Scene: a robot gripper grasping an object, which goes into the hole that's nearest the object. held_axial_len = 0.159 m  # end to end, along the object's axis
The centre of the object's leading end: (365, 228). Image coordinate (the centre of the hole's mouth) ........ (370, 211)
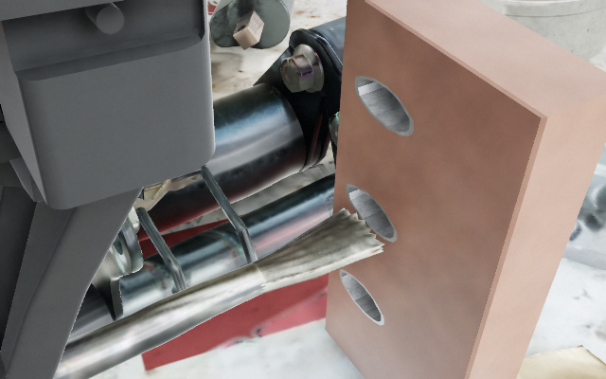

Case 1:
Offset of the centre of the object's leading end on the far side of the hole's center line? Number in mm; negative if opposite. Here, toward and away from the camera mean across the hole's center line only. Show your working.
Leading end at (365, 228), hole at (370, 211)
Gap along the axis ≈ 1.9 mm
Pushed straight in, it lands at (371, 225)
Its miss has a component of 4.6 px farther from the camera
Scale that way ≈ 1.96 px/mm
Offset = 4.6 / 1.96 = 2.3 mm
=> +2.3

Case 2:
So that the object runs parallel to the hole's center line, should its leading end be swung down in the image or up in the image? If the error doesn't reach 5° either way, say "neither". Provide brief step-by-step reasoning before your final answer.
Leading end at (365, 228)
50 mm back along its center line: (179, 310)
If it were straight, that would be at (179, 310)
The difference has a component of 0.7 px up in the image
At about 4.61 px/mm, that's 0.7 / 4.61 = 0.2 mm
Its rear end leans asin(0.2 / 50) = 0° that way
=> neither
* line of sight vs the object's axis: 63°
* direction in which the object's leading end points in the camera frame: [0.85, -0.33, 0.41]
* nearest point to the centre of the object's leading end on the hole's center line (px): (364, 214)
